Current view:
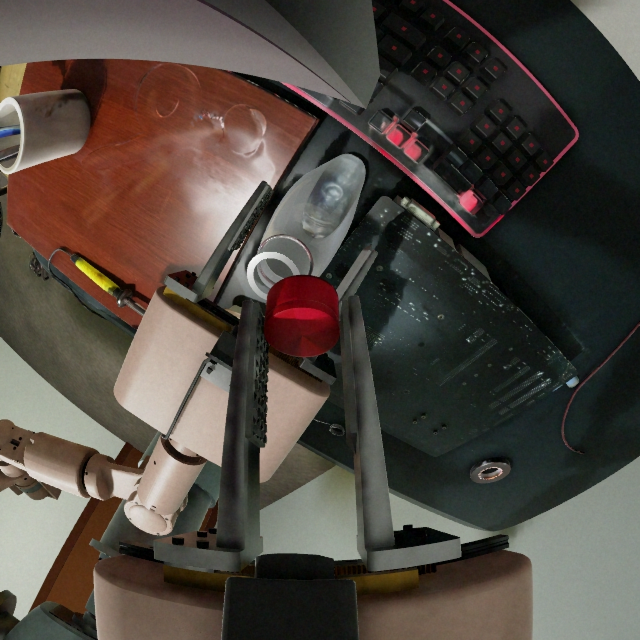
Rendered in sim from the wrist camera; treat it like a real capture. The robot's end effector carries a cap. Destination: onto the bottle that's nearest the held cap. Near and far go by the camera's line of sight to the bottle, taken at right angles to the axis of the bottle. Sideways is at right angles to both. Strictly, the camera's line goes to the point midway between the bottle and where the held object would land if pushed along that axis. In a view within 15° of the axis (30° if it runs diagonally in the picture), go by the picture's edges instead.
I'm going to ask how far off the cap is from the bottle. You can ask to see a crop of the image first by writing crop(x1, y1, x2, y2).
crop(230, 210, 420, 400)
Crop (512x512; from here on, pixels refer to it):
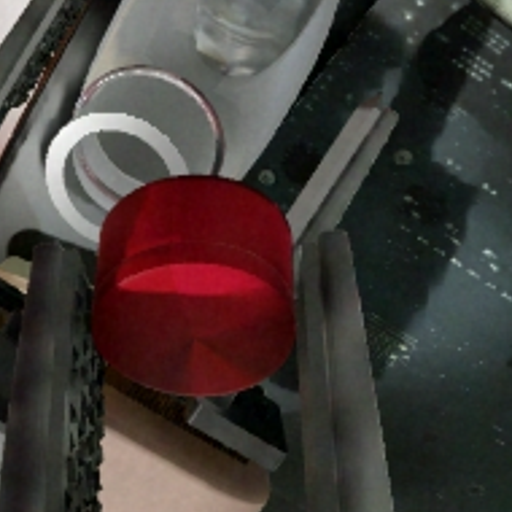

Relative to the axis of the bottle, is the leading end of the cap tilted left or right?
left

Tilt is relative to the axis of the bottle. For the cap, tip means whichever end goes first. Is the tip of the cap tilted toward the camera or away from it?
toward

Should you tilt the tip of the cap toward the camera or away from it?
away
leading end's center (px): (197, 249)
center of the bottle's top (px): (116, 183)
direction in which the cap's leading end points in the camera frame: [-0.01, -0.74, 0.67]
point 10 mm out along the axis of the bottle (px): (96, 211)
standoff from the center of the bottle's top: 7.9 mm
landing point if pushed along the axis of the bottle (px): (208, 225)
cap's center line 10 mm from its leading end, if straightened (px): (181, 283)
